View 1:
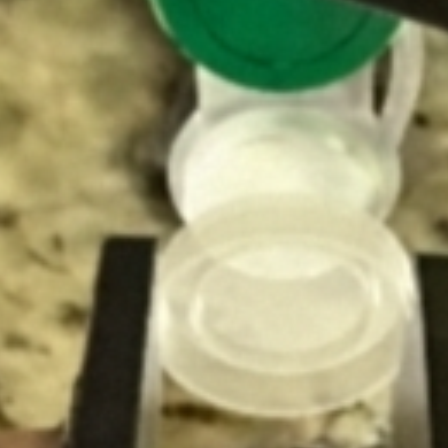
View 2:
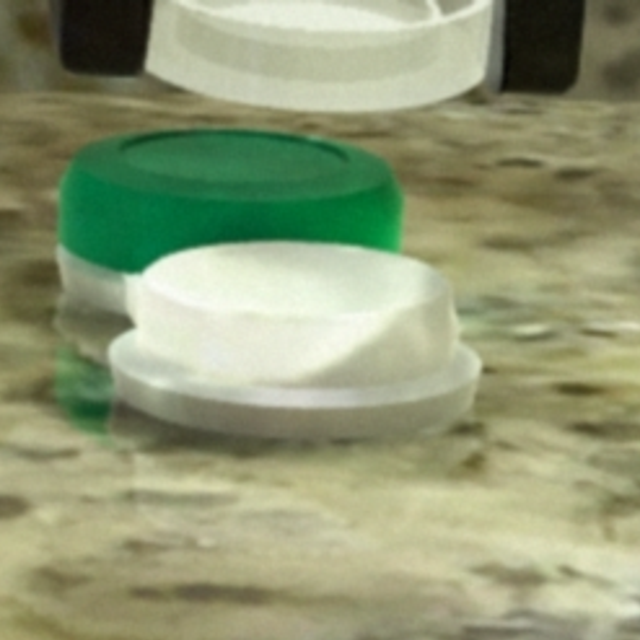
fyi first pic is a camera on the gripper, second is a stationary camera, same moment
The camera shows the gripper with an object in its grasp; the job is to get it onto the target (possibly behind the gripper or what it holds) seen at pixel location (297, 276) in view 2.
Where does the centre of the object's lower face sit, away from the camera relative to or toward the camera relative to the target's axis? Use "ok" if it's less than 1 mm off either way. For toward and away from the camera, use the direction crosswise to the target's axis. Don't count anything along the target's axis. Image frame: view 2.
Away
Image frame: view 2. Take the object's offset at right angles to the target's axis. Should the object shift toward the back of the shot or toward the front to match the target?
Toward the front
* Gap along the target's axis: 19 mm
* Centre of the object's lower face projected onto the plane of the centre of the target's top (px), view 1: (285, 197)
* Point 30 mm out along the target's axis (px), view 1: (278, 358)
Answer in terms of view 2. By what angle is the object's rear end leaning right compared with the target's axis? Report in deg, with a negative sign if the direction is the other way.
1
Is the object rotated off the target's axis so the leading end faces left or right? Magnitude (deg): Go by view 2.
Left, 1 deg
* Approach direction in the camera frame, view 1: [0.04, -0.63, 0.77]
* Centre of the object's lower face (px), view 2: (308, 52)
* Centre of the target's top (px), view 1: (282, 208)
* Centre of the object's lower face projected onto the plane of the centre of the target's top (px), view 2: (299, 271)
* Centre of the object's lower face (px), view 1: (283, 288)
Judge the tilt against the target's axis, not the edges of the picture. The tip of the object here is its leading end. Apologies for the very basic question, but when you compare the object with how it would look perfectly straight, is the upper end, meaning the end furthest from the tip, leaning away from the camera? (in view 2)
No
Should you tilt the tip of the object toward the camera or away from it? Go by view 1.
away
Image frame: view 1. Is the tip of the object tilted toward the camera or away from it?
toward
